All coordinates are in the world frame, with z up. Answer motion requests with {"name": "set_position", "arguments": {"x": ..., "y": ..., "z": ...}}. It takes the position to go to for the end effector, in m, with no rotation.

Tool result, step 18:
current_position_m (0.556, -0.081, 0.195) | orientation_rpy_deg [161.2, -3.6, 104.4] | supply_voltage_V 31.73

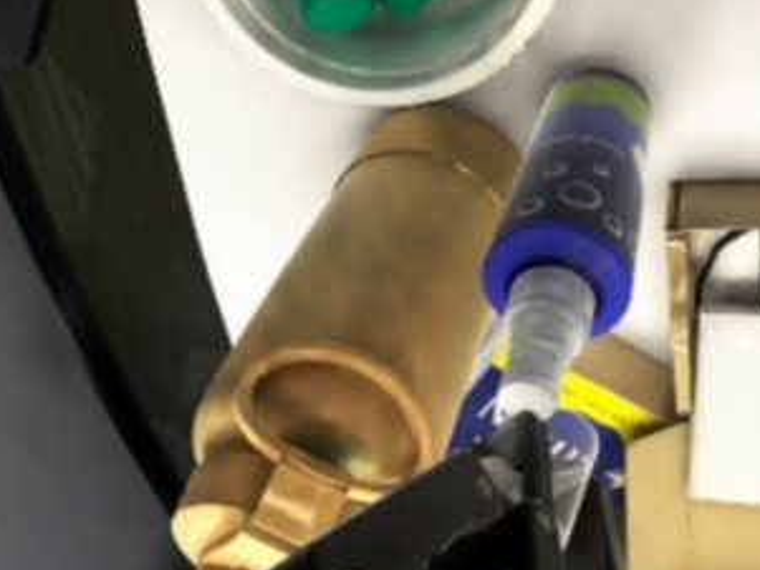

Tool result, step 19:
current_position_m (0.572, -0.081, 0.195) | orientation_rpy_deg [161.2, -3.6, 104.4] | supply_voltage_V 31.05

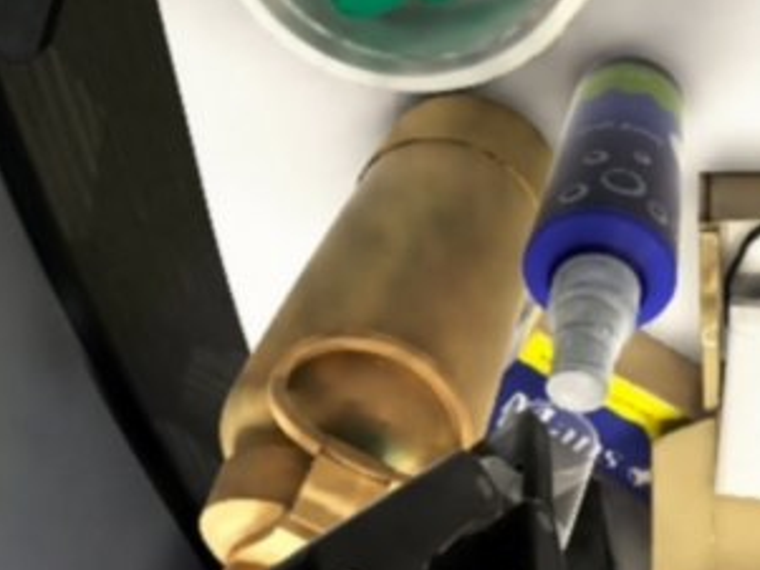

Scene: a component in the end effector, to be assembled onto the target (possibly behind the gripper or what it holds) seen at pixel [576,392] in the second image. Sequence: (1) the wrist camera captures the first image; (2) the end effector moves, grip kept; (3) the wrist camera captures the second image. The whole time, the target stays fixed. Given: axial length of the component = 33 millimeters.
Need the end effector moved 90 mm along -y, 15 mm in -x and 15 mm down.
{"name": "set_position", "arguments": {"x": 0.557, "y": -0.171, "z": 0.180}}
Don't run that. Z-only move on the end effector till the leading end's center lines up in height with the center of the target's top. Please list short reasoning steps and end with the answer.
Now at (0.572, -0.081, 0.195)
Move by (0.000, 0.000, -0.017)
x: 0.572 + 0.000 = 0.572
y: -0.081 + 0.000 = -0.081
z: 0.195 - 0.017 = 0.178
Final answer: {"name": "set_position", "arguments": {"x": 0.572, "y": -0.081, "z": 0.178}}
